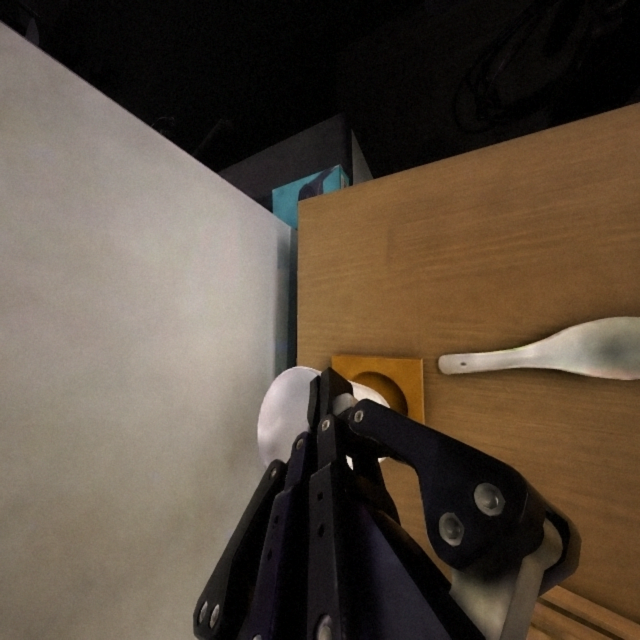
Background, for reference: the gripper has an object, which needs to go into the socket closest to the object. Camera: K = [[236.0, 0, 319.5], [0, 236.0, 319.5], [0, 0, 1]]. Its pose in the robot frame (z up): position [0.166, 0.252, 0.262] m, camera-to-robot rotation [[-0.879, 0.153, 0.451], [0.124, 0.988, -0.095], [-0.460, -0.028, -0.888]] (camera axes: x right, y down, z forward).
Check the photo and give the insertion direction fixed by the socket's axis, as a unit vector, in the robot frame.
[0.00, 0.00, -1.00]
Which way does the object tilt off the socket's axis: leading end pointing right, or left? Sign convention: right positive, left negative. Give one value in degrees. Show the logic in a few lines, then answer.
Leading end at (360, 423)
50 mm back along its center line: (325, 423)
If it were straight, that would be at (338, 450)
The difference has a component of 15.4 px left
At about 1.31 px/mm, that's 15.4 / 1.31 = 11.8 mm
Its back end leans asin(11.8 / 50) = 14° that way, so its leading end points right
Answer: 14
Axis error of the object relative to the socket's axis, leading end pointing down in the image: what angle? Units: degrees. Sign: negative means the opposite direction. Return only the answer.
17
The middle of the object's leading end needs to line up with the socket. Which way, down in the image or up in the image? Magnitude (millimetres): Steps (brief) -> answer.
Leading end at (360, 423), socket at (373, 404)
Gap along the axis ≈ 38.9 mm
Pushed straight in, it lands at (372, 410)
Its miss has a component of 5.8 px down in the image
Scale that way ≈ 0.98 px/mm
Offset = 5.8 / 0.98 = 5.9 mm
Answer: 5.9 mm up
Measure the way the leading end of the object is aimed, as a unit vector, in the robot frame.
[-0.19, 0.33, -0.93]
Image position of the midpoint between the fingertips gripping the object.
(331, 382)
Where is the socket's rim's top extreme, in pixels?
(373, 371)
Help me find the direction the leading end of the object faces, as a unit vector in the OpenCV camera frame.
[0.63, 0.32, 0.71]
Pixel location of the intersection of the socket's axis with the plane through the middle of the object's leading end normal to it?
(361, 417)
